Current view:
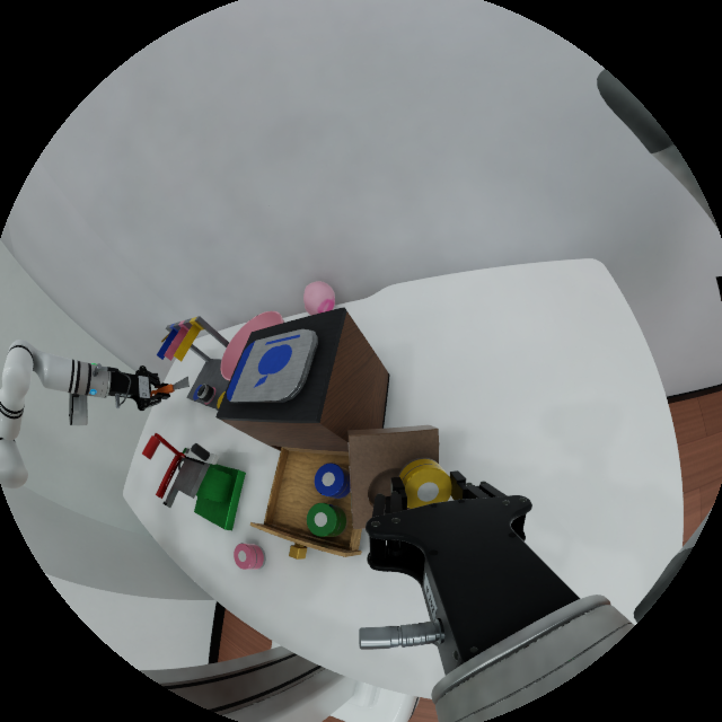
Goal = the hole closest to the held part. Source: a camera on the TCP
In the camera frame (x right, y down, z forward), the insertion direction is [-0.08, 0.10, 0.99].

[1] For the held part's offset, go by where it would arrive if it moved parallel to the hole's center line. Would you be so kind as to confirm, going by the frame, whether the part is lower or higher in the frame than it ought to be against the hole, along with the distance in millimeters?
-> Higher, 12.4 mm
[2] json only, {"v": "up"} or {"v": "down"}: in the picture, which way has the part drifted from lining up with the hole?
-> {"v": "up"}
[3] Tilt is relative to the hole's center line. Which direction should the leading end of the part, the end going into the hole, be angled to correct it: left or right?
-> left
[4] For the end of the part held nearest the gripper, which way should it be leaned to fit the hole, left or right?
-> right
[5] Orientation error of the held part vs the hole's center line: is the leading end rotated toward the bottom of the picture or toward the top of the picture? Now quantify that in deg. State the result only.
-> Up, 3°
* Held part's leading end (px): [420, 478]
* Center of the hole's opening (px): [394, 492]
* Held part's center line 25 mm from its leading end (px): [427, 490]
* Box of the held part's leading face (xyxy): [397, 457, 442, 498]
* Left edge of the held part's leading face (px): [397, 479]
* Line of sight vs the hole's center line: 26°
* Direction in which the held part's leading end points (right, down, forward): [0.01, 0.05, 1.00]
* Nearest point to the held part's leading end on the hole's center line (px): [395, 494]
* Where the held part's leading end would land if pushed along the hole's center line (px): [419, 477]
